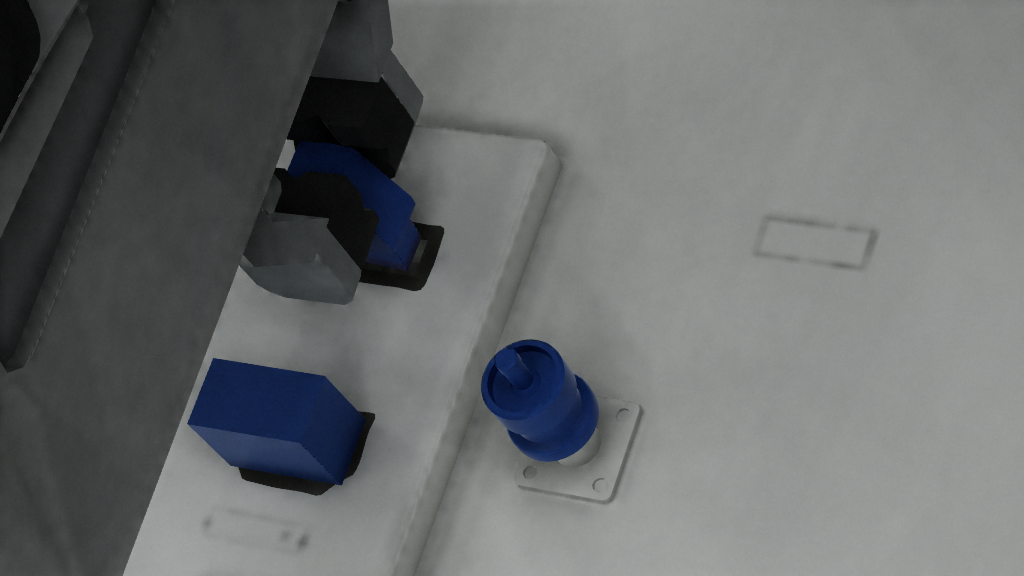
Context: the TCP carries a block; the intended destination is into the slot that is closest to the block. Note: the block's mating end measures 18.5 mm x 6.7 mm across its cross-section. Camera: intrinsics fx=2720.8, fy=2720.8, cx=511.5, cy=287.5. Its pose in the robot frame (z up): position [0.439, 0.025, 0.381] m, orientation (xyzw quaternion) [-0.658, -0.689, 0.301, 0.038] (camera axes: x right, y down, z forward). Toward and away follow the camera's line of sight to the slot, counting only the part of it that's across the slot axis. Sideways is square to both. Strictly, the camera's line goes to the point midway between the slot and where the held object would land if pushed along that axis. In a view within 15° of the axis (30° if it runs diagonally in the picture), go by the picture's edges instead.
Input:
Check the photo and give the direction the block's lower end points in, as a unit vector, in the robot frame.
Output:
[-0.02, -0.10, -0.99]
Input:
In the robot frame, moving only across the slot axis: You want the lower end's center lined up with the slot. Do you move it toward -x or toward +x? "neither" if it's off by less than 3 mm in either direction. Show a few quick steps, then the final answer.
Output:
Move to the right ≈ 0.1 mm, along [-0.67, 0.74, 0.00]
Move further from the camera ≈ 0.5 mm, along [-0.74, -0.67, 0.00]
x: 0.1 × -0.67 + 0.5 × -0.74 = -0.4 mm
Answer: neither
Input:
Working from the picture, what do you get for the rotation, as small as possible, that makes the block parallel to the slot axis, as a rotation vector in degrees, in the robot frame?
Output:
[6, -1, 0]
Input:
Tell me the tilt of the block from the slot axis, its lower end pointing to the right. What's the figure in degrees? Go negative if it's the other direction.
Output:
-4
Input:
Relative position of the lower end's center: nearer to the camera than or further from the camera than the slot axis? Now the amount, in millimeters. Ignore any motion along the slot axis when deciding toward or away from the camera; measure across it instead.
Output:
0.5 mm nearer
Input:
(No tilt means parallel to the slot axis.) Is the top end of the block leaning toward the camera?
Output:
Yes
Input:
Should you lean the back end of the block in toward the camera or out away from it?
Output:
away
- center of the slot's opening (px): (371, 249)
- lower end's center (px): (366, 243)
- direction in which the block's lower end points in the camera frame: [0.25, 0.45, 0.86]
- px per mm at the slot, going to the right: 5.9
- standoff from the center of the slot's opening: 3.1 mm
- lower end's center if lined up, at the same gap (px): (364, 241)
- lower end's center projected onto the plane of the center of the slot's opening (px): (373, 252)
